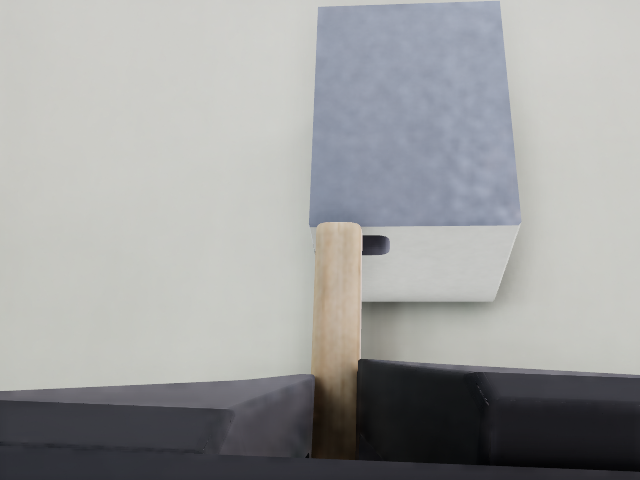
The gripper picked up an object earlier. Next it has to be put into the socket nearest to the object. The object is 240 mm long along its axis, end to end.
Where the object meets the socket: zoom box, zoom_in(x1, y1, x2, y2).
zoom_in(200, 170, 410, 380)
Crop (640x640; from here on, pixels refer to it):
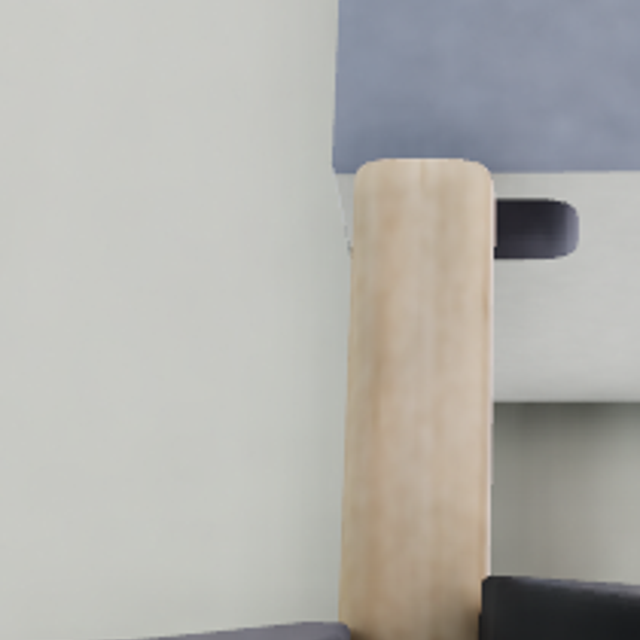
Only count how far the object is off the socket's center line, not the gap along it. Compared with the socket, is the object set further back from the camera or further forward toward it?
Further forward
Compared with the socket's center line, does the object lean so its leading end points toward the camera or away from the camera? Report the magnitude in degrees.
toward, 4.2°
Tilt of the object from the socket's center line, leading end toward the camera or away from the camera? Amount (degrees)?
toward, 4.2°
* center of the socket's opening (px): (507, 230)
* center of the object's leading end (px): (425, 181)
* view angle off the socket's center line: 64.2°
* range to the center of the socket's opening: 13.4 cm
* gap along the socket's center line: 0.7 mm
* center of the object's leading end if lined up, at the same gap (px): (507, 240)
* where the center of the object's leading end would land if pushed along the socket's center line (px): (425, 170)
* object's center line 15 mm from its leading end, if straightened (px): (419, 437)
